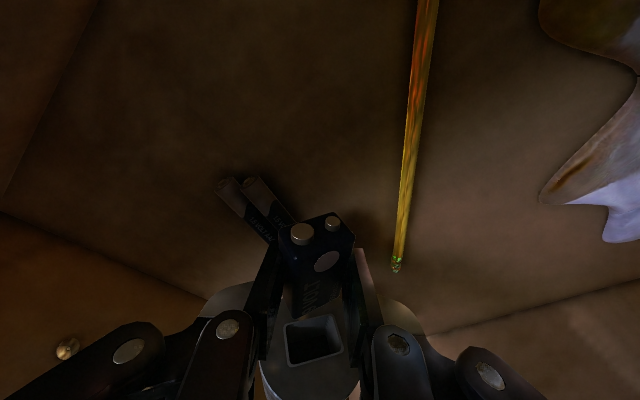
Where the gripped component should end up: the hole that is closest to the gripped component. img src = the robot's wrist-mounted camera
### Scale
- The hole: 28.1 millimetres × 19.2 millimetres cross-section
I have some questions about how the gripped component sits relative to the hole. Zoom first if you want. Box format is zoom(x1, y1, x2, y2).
zoom(190, 180, 410, 400)
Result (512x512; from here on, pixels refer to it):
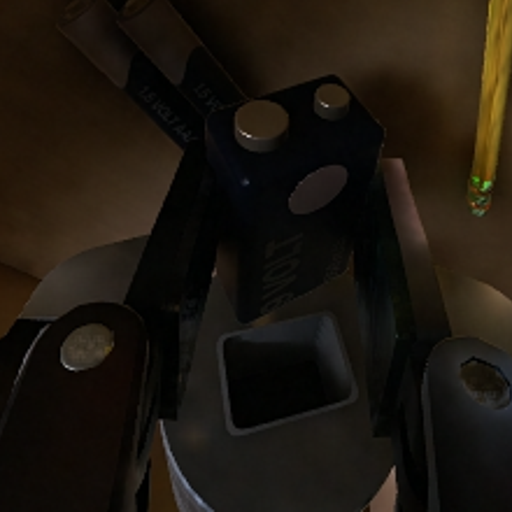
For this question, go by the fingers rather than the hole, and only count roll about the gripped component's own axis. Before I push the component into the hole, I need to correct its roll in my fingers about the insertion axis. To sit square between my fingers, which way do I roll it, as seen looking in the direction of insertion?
Clockwise
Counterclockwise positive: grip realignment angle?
-31°
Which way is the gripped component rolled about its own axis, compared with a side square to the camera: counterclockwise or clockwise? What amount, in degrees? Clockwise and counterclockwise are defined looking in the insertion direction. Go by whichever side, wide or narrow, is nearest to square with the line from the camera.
counterclockwise, 34°
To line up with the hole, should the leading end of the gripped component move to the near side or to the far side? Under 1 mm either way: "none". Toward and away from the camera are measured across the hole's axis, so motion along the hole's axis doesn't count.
near side
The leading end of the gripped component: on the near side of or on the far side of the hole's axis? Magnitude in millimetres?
far side, 8 mm
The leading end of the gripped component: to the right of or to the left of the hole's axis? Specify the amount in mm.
left, 6 mm
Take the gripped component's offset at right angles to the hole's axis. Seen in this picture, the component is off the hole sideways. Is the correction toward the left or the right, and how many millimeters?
Toward the right, 6 mm
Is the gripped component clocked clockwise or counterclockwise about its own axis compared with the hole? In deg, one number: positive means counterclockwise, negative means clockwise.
14
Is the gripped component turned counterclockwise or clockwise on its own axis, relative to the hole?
counterclockwise
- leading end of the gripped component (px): (279, 265)
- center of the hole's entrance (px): (286, 367)
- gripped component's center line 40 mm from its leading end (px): (294, 140)
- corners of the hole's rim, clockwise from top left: (221, 339), (329, 313), (354, 397), (233, 432)
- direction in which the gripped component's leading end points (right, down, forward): [-0.09, 0.79, 0.60]
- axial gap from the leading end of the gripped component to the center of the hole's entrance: 30 mm
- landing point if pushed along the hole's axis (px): (270, 327)
